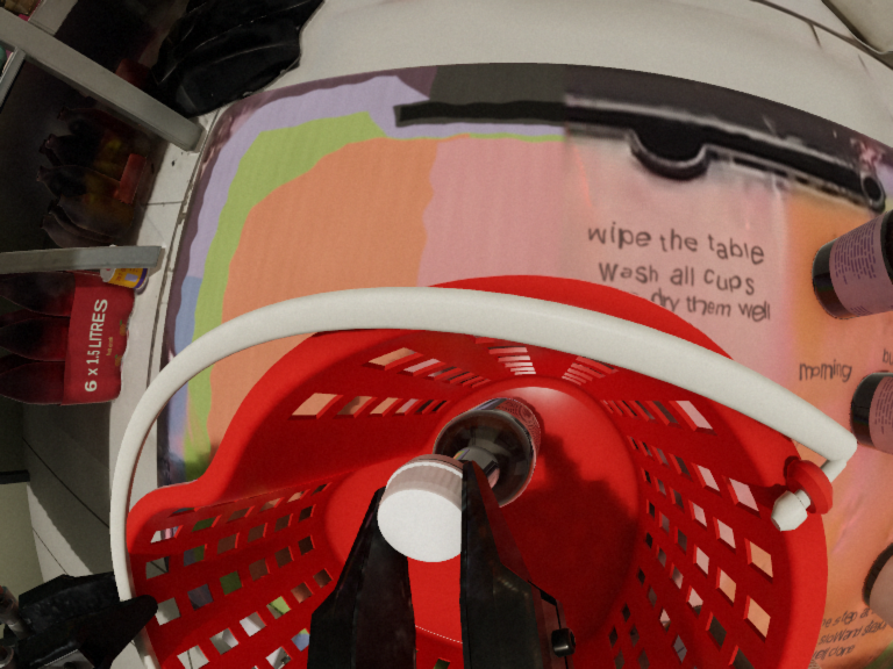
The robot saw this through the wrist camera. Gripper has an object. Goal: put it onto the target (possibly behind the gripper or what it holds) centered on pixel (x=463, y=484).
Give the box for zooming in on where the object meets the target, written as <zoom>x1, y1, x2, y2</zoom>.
<zoom>390, 430, 530, 570</zoom>
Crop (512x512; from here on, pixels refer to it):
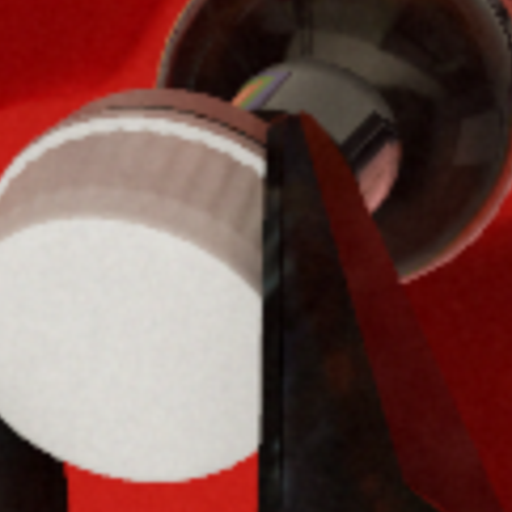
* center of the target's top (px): (267, 199)
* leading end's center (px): (177, 222)
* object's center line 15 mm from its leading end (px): (120, 358)
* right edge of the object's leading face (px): (336, 229)
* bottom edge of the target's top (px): (266, 287)
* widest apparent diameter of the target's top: 191 px
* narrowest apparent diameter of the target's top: 174 px
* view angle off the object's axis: 36°
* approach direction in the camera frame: [0.27, 0.07, 0.96]
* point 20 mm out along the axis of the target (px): (194, 288)
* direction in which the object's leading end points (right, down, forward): [0.20, -0.19, 0.96]
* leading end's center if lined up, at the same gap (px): (219, 257)
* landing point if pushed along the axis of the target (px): (229, 168)
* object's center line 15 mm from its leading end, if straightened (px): (102, 298)

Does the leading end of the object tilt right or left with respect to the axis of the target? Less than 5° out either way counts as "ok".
ok

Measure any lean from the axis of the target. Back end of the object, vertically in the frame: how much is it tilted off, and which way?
15°, down

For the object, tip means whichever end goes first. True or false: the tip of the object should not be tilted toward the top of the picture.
True

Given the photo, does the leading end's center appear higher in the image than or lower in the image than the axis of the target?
higher

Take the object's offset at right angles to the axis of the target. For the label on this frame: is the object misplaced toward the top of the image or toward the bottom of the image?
Top
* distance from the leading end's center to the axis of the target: 0.0037 m
